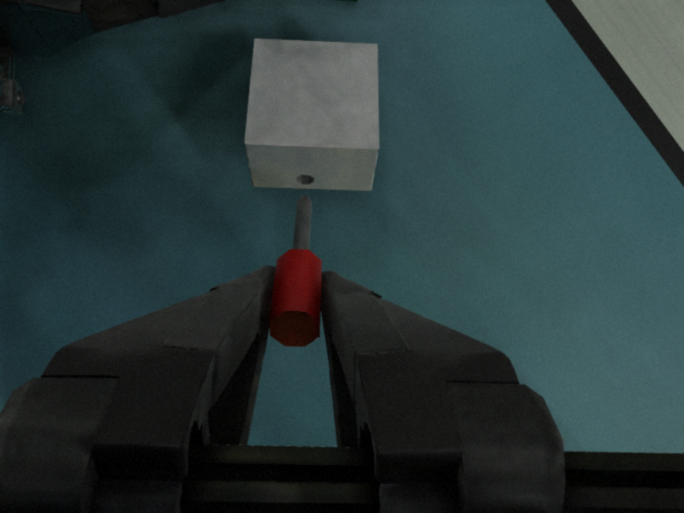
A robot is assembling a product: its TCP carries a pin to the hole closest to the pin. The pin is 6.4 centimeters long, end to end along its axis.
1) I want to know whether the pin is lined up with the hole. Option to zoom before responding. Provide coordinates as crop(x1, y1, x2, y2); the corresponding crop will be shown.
crop(230, 120, 400, 290)
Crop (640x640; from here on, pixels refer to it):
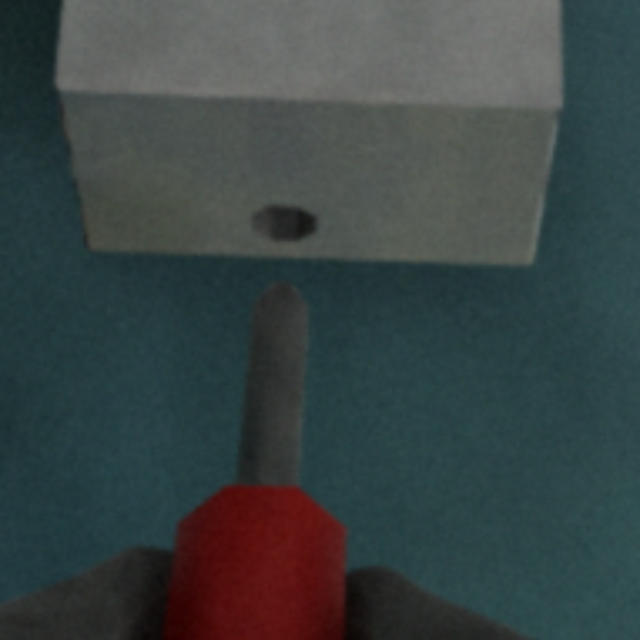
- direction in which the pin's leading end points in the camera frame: [-0.01, -0.61, 0.79]
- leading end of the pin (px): (281,291)
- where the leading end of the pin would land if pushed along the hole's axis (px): (286,185)
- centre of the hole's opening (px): (283,223)
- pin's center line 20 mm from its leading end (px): (272,417)
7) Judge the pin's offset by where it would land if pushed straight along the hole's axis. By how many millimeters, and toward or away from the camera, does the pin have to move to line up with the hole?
7 mm away from the camera.
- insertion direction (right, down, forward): [0.01, -0.92, 0.40]
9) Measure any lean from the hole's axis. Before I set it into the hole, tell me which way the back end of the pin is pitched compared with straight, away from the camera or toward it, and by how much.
Toward the camera by 29°
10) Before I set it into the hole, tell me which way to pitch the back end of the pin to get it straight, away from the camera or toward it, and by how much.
Away from the camera by 29°
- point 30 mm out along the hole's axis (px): (270,507)
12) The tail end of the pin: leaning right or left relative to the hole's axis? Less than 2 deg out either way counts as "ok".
ok
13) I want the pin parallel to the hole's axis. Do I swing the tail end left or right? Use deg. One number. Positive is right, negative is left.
+1
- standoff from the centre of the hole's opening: 11 mm
